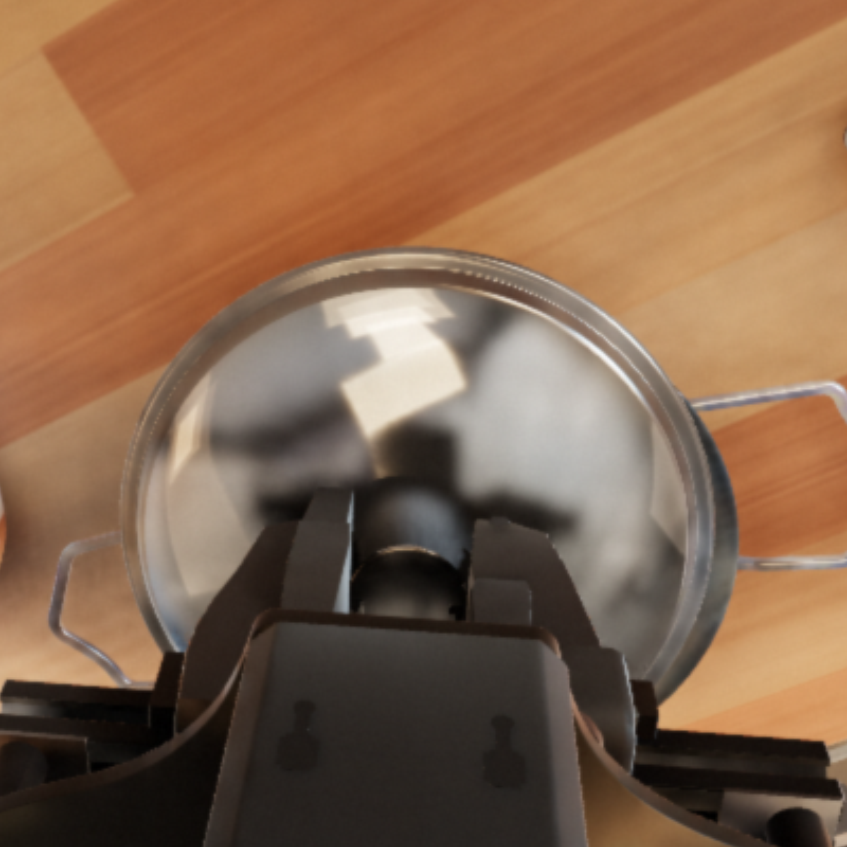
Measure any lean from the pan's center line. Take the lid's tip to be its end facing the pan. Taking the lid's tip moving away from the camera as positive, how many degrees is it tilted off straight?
8°
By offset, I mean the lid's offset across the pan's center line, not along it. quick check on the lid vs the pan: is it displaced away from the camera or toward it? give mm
toward the camera, 15 mm
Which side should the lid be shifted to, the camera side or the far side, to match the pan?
The far side, 15 mm.
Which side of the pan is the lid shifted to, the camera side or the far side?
The camera side, 15 mm.
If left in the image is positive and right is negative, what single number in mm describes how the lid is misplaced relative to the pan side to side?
+6 mm
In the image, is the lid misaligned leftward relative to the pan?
Yes
